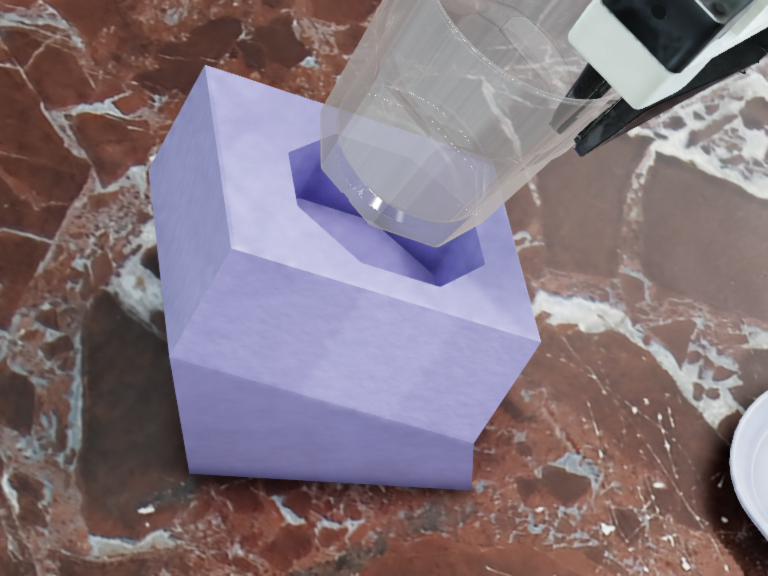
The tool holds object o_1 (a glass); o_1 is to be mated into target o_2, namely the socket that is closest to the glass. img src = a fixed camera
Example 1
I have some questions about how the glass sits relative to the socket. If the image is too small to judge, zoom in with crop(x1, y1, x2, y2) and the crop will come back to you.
crop(230, 0, 630, 400)
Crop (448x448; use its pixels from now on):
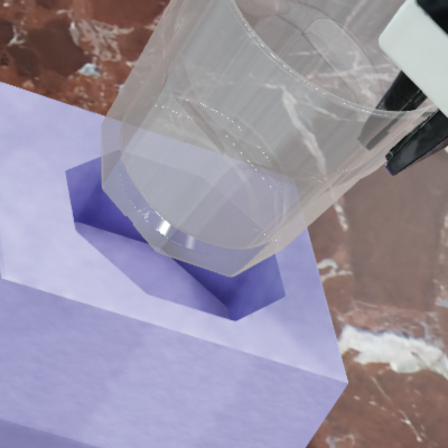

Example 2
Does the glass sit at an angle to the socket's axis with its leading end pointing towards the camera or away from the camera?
Away

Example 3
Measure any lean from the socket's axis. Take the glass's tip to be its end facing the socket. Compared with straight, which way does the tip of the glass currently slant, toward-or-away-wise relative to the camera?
Away from the camera

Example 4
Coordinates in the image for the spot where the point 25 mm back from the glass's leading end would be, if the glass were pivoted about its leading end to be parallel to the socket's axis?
[227, 127]

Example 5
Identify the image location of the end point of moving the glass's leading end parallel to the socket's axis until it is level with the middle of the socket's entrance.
[178, 208]

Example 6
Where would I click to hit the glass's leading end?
[189, 190]

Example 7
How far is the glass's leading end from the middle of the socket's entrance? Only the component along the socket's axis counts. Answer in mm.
7.6 mm

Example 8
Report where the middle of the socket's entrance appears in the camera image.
[175, 233]

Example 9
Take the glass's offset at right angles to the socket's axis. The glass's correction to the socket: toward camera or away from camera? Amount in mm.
Toward camera, 13.4 mm.

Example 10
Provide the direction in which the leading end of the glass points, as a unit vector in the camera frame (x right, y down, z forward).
[-0.47, 0.57, 0.67]

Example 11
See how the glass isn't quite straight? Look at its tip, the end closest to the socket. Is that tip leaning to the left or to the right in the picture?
Left
